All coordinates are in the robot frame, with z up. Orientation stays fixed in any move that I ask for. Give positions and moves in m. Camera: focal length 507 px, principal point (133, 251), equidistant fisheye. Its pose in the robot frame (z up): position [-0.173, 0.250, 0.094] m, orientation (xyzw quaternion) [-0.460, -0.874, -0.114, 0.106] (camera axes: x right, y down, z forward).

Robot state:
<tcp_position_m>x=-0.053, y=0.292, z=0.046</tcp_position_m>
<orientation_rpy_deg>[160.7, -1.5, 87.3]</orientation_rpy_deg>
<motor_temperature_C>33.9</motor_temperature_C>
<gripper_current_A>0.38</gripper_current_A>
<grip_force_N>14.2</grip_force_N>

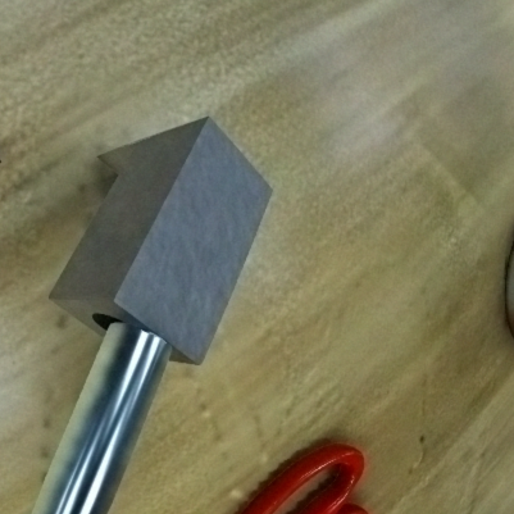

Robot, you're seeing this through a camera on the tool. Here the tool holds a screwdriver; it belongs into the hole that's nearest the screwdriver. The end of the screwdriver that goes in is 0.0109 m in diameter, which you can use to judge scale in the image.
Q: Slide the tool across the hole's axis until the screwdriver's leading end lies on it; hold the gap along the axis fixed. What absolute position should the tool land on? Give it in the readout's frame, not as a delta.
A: x=-0.051, y=0.291, z=0.039
